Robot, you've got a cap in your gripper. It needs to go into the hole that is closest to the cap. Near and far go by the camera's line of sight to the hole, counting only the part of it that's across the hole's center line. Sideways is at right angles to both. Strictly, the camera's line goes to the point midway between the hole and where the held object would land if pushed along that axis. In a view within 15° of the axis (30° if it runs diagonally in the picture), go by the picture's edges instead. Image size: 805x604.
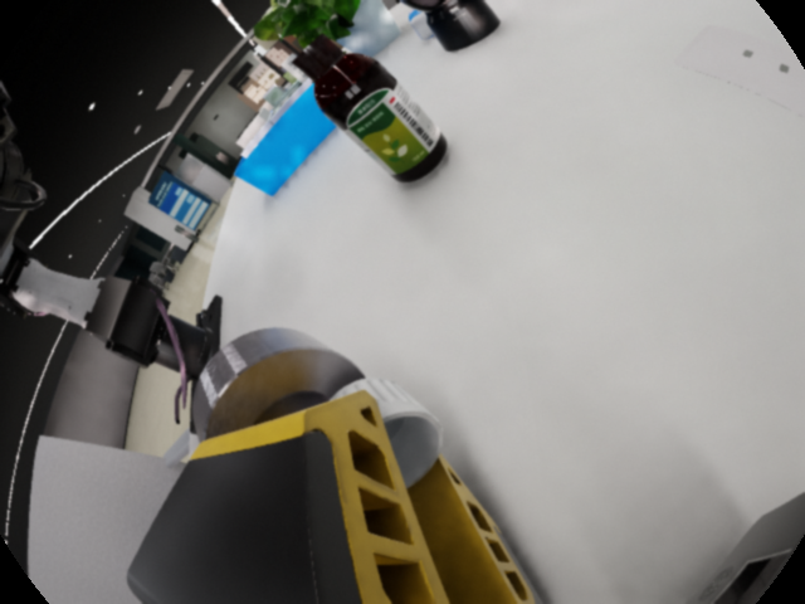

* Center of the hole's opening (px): (298, 438)
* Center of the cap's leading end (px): (365, 417)
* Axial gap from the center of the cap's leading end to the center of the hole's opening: 4.1 mm
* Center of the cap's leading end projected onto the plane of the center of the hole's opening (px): (357, 411)
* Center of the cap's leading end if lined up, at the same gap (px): (305, 446)
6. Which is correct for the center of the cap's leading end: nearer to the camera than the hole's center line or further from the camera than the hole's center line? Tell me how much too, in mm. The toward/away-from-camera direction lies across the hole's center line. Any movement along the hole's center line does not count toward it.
Further, 9.6 mm
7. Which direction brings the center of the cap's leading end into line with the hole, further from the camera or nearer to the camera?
Nearer
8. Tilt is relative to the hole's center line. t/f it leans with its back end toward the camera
true
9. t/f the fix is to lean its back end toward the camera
false
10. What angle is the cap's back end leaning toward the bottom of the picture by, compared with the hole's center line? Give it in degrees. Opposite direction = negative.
+13
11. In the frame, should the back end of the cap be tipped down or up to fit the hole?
up
